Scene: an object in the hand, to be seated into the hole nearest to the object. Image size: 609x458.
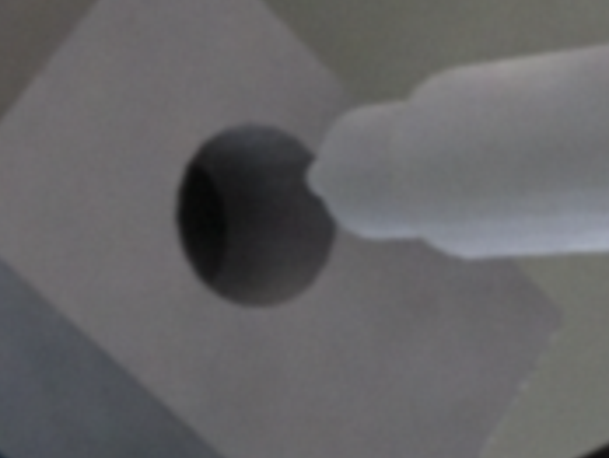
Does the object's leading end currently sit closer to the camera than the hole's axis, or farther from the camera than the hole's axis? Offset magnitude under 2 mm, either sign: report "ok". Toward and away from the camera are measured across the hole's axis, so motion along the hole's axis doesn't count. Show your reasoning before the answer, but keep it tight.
Leading end at (315, 178), hole at (257, 215)
Gap along the axis ≈ 13.2 mm
Pushed straight in, it lands at (210, 193)
Its miss has a component of 43.9 px closer to the camera
Scale that way ≈ 12.11 px/mm
Offset = 43.9 / 12.11 = 3.6 mm
Answer: Closer

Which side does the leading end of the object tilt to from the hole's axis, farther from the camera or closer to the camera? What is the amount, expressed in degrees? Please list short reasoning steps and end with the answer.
Leading end at (315, 178)
20 mm back along its center line: (489, 160)
If it were straight, that would be at (498, 152)
The difference has a component of 10.7 px closer to the camera
At about 12.92 px/mm, that's 10.7 / 12.92 = 0.8 mm
Its back end leans asin(0.8 / 20) = 2° that way, so its leading end points farther from the camera
Answer: 2 deg farther

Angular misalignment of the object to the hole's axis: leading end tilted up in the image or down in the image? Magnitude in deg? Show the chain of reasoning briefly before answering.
Leading end at (315, 178)
20 mm back along its center line: (489, 160)
If it were straight, that would be at (498, 152)
The difference has a component of 6.7 px down in the image
At about 16.31 px/mm, that's 6.7 / 16.31 = 0.4 mm
Its back end leans asin(0.4 / 20) = 1° that way, so its leading end points up in the image
Answer: 1 deg up

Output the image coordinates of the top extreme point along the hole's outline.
(244, 123)

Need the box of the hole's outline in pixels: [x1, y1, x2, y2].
[176, 124, 335, 307]

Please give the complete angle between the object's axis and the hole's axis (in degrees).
3
